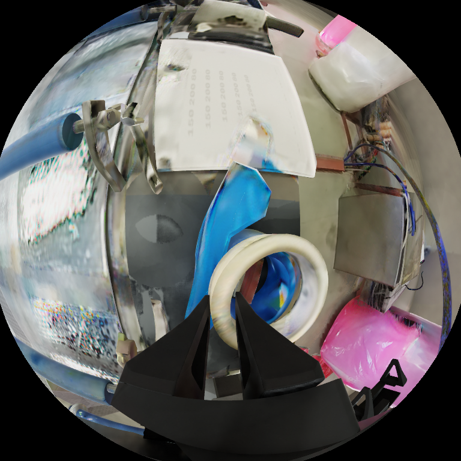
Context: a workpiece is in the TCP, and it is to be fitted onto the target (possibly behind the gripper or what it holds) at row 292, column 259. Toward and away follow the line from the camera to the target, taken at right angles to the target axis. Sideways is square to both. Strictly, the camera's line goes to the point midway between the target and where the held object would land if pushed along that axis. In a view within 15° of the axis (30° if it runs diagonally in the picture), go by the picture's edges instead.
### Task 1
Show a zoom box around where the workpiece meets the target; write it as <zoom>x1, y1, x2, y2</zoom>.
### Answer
<zoom>210, 190, 380, 360</zoom>
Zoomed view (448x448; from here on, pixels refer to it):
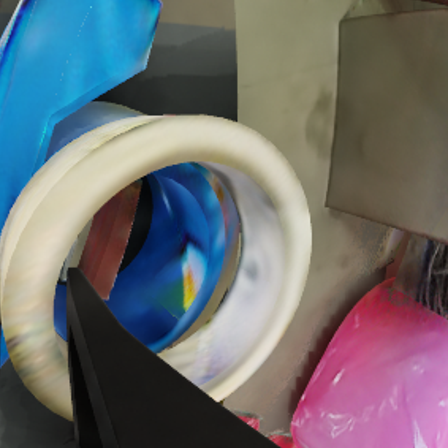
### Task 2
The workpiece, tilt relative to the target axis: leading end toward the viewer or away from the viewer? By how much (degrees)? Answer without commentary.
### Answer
away, 1°
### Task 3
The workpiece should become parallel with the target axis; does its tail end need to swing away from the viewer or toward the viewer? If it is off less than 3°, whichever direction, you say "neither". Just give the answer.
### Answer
neither
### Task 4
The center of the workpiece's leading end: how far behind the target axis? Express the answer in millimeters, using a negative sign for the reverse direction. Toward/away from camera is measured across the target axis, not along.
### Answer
-7.0
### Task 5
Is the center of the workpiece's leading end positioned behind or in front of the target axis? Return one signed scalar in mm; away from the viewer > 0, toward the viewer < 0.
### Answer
-7.0
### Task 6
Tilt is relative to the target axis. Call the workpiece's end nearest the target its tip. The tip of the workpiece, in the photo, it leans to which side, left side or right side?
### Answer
left
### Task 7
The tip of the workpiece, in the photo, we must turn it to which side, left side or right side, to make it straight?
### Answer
right
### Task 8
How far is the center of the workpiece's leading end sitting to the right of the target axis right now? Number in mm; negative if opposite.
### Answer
6.2
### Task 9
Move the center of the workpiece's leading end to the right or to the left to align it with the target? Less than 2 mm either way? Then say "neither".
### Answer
left
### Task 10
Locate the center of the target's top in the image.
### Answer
(130, 270)
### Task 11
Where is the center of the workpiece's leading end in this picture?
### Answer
(150, 264)
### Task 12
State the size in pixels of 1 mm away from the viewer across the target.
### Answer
2.3
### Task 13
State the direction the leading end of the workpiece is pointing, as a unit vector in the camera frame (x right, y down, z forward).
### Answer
[-0.26, 0.01, 0.96]
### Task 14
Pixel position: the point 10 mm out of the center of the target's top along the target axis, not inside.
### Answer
(141, 282)
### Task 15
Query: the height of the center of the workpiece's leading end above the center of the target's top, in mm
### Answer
16.4 mm
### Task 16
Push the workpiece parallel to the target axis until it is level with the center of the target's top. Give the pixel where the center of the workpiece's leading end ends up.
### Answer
(131, 247)
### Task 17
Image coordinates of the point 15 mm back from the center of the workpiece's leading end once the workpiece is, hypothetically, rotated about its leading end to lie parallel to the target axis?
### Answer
(171, 283)
